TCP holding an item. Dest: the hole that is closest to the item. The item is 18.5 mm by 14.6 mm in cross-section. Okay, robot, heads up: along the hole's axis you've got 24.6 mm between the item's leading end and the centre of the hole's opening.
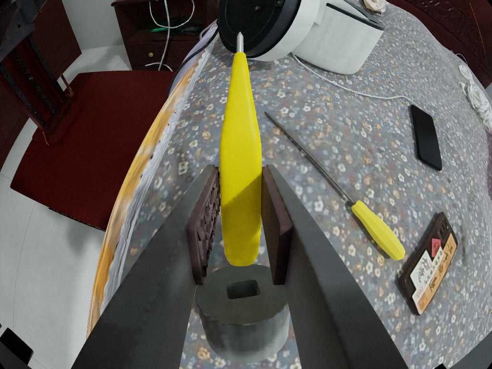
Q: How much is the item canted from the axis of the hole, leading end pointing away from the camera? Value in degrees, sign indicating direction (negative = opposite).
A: 4

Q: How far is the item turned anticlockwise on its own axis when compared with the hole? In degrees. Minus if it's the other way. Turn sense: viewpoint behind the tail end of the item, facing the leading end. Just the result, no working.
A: -6

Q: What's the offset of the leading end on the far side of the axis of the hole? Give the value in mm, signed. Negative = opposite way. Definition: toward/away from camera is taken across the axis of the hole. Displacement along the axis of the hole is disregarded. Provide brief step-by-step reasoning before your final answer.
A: Leading end at (241, 260), hole at (242, 289)
Gap along the axis ≈ 24.6 mm
Pushed straight in, it lands at (244, 294)
Its miss has a component of 5.5 px nearer to the camera
Scale that way ≈ 1.06 px/mm
Offset = 5.5 / 1.06 = 5.2 mm
Answer: -5.2

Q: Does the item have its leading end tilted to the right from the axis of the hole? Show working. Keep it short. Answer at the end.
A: Leading end at (241, 260)
50 mm back along its center line: (240, 166)
If it were straight, that would be at (233, 166)
The difference has a component of 6.7 px to the right
At about 2.22 px/mm, that's 6.7 / 2.22 = 3.0 mm
Its tail end leans asin(3.0 / 50) = 3° that way, so its leading end points to the left
Answer: No

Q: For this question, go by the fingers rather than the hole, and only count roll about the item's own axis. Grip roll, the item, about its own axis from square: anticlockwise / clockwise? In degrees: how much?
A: Anticlockwise, 3°

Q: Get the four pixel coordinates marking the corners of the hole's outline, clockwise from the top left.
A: (225, 283), (255, 279), (261, 294), (227, 299)

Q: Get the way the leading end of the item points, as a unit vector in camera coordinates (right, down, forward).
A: [0.00, 0.96, 0.27]

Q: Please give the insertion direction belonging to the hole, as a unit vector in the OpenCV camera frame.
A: [0.07, 0.98, 0.20]
